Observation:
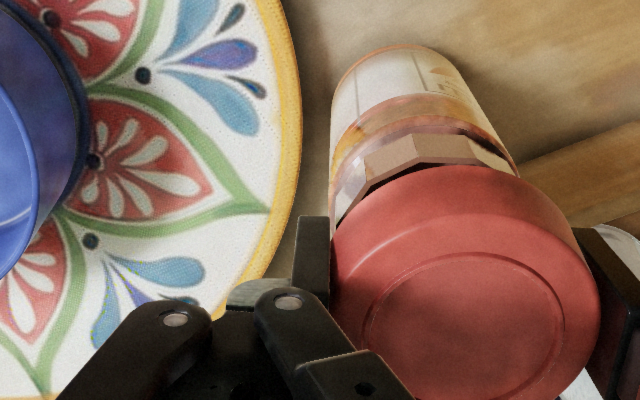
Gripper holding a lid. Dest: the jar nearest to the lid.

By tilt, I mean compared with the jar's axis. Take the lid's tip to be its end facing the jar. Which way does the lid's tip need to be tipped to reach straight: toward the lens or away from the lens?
Away from the lens, by 4.3°.
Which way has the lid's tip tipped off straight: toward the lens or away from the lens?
Toward the lens, by 4.3°.
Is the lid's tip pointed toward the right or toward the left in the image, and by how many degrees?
Toward the right, 1.7°
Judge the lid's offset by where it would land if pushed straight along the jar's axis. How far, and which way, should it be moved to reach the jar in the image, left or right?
0.7 mm left
